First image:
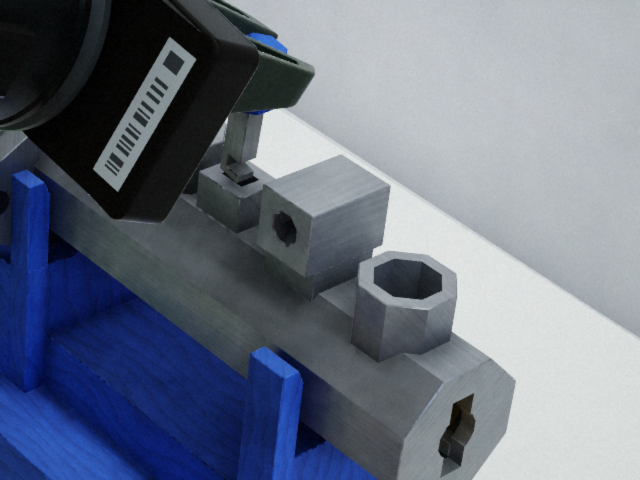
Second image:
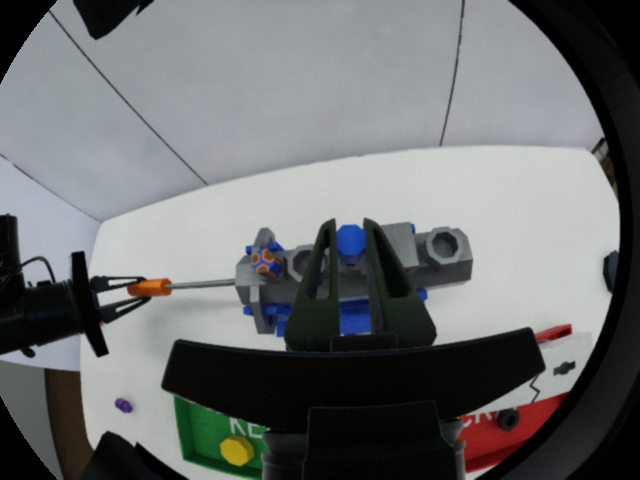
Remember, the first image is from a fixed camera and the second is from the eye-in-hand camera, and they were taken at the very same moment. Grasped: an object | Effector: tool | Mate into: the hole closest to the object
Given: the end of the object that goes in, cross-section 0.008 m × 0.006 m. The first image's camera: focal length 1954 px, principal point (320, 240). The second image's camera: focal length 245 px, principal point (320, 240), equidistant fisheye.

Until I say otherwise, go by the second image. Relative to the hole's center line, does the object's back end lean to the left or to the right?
Right
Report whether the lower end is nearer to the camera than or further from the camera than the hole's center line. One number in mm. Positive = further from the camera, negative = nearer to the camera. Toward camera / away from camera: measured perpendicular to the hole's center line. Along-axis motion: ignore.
-3.4
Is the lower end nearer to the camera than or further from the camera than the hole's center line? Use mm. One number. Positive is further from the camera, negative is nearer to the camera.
-3.4
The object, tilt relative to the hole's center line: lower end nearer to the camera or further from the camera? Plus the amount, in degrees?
Further, 4°
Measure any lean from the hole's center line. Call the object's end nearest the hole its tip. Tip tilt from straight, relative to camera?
4° away from the camera.
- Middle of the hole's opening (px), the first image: (240, 176)
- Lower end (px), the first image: (236, 172)
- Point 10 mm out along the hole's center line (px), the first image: (243, 146)
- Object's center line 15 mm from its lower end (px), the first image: (243, 130)
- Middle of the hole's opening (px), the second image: (346, 259)
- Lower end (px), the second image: (348, 262)
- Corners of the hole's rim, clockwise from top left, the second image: (339, 255), (352, 253), (353, 263), (340, 265)
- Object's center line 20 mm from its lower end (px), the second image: (349, 253)
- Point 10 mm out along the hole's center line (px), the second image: (344, 254)
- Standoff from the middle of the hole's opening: 3.1 mm
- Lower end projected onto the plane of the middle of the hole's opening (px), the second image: (348, 263)
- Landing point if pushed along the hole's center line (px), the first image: (235, 182)
